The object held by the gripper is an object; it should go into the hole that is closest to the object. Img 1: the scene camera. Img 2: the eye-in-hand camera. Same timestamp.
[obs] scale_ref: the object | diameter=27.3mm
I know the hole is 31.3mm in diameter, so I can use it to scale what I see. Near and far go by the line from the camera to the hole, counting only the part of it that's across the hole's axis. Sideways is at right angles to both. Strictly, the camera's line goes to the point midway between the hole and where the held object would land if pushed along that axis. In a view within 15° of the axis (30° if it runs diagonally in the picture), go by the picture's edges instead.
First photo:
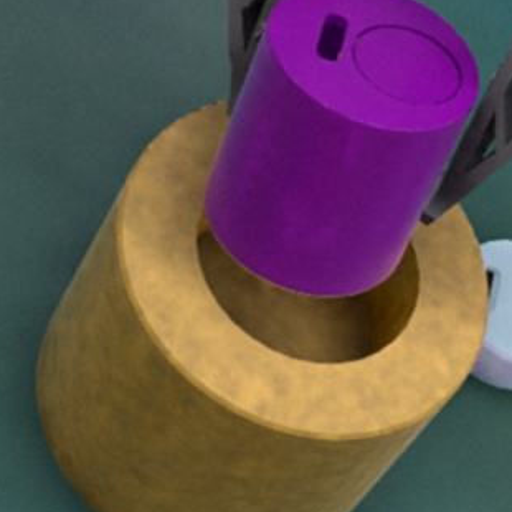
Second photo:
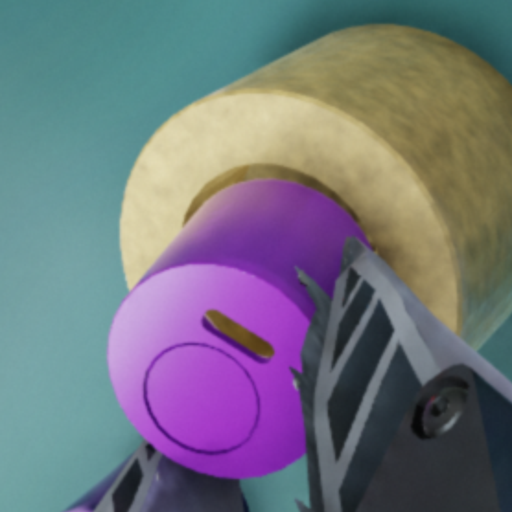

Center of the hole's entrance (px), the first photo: (310, 257)
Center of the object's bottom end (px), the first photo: (303, 219)
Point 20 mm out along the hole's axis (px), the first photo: (364, 179)
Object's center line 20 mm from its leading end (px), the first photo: (350, 110)
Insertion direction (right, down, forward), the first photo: [-0.40, 0.55, 0.74]
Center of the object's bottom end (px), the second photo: (278, 274)
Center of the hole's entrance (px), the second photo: (278, 272)
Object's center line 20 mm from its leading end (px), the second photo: (238, 336)
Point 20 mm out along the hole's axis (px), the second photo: (207, 325)
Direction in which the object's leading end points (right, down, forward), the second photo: [0.37, -0.22, 0.90]
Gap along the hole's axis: 5 mm
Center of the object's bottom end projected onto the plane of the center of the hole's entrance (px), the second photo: (296, 260)
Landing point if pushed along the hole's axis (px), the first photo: (289, 240)
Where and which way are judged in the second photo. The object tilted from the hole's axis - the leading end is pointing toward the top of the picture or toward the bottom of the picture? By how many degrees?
9 deg up
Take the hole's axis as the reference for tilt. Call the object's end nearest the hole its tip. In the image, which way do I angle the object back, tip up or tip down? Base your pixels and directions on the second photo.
Tip down
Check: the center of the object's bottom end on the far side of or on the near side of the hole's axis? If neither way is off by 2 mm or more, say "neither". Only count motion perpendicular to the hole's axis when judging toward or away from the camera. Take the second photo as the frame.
Near side
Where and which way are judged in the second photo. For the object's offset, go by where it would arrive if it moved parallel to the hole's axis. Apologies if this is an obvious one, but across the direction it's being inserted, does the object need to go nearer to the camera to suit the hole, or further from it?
further
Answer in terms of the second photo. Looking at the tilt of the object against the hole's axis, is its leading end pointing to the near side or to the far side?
Far side
